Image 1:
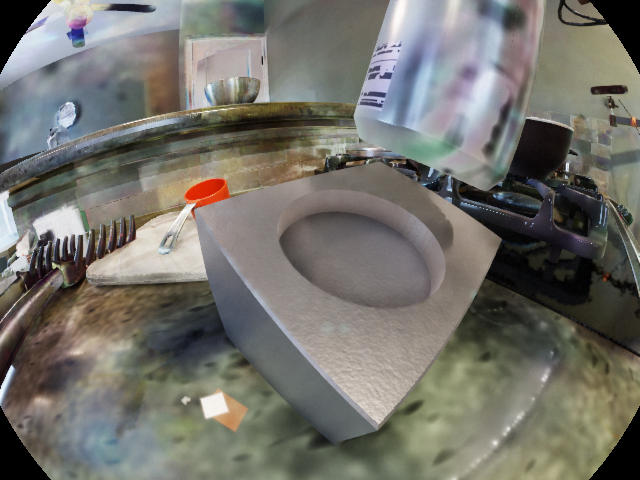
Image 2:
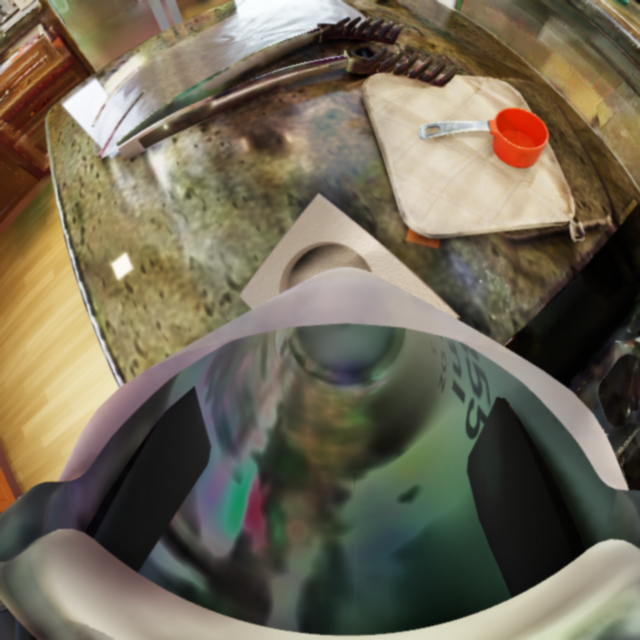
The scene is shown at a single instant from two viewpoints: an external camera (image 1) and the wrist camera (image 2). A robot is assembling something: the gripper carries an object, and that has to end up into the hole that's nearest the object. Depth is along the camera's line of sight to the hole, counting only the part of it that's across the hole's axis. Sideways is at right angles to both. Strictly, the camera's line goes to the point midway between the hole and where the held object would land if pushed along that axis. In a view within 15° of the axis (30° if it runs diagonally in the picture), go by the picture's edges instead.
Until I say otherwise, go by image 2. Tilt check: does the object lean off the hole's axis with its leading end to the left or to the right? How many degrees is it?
13° left

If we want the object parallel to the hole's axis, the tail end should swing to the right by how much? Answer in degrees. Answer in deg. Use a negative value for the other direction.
-13

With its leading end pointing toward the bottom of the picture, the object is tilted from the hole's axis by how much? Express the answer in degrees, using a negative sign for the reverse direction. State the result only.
-5

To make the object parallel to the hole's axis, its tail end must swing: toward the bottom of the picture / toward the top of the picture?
up

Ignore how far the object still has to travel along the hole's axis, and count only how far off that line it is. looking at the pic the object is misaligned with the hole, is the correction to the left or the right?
to the left

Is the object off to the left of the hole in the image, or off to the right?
It's off to the right.

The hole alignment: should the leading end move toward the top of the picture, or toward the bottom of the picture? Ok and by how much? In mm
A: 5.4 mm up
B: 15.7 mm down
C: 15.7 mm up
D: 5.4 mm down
C

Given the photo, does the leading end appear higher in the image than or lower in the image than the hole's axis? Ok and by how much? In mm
15.7 mm lower

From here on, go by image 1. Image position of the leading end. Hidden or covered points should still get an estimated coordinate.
(423, 162)

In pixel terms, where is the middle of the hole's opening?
(366, 234)

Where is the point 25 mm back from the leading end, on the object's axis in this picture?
(445, 98)

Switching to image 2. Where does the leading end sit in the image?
(345, 325)

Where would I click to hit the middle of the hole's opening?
(325, 292)

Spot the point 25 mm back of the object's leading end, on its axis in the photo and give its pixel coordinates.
(345, 337)

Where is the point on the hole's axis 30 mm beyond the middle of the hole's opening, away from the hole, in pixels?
(308, 293)

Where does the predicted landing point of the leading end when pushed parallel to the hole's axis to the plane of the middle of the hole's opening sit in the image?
(355, 320)

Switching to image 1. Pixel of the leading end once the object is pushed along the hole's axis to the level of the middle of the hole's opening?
(402, 215)
